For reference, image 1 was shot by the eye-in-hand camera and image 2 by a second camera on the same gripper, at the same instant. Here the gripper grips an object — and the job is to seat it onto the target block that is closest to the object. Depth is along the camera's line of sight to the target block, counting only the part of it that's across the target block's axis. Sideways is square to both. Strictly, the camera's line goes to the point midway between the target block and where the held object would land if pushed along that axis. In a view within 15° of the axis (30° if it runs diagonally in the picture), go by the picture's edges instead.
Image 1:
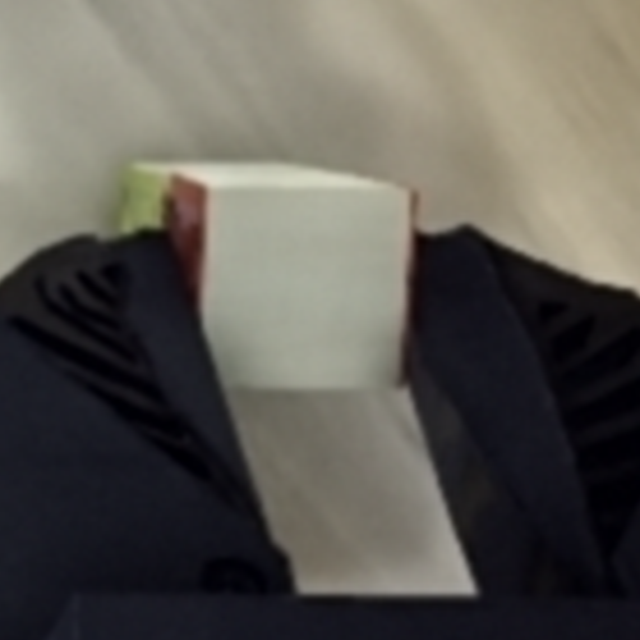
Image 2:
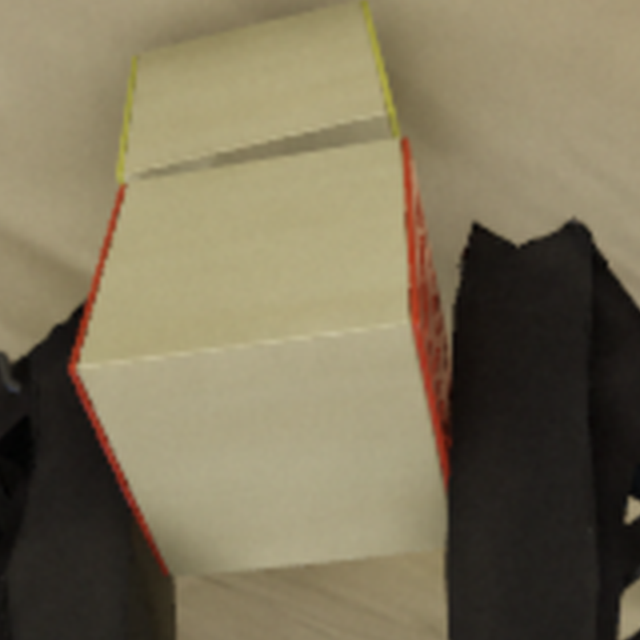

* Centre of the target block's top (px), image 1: (248, 261)
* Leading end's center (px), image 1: (258, 262)
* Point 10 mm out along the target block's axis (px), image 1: (268, 269)
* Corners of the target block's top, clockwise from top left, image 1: (159, 173), (340, 172), (333, 345), (156, 349)
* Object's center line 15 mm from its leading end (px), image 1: (281, 275)
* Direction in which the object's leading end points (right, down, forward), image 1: [-0.03, -0.14, 0.99]
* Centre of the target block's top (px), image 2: (286, 252)
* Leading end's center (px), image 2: (292, 270)
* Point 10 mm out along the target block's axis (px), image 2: (290, 309)
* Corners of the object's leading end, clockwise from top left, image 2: (120, 181), (408, 134), (450, 349), (193, 384)
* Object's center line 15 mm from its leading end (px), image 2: (285, 363)
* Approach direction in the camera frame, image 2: [-0.05, -0.54, 0.84]
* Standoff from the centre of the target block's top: 3.8 mm
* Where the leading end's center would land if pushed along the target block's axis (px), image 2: (290, 249)
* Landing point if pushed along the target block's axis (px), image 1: (251, 259)
